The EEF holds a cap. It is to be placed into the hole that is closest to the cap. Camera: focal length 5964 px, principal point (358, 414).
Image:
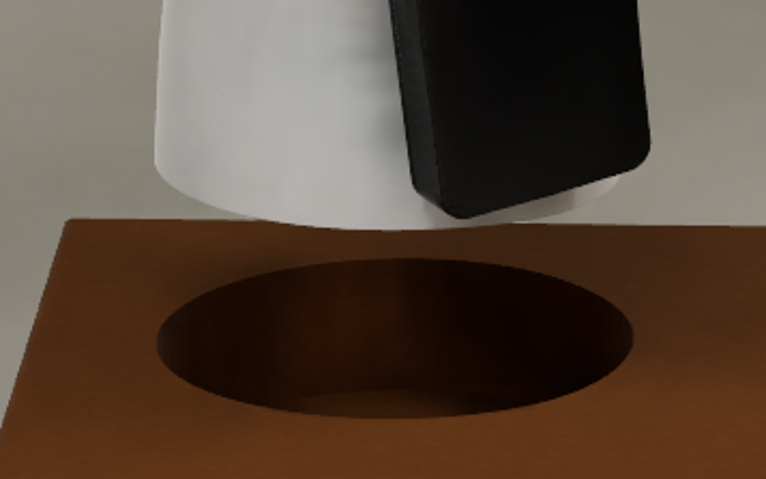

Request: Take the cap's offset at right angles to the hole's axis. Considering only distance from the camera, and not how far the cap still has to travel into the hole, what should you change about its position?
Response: Move it farther from the camera
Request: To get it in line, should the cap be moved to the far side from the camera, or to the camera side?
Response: To the far side from the camera, 2.3 mm.
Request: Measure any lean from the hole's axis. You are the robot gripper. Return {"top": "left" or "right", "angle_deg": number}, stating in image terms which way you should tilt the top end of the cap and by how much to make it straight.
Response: {"top": "left", "angle_deg": 2}
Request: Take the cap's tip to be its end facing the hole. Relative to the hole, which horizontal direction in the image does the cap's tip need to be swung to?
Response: Right
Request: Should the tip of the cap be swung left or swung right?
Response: It should be swung right.
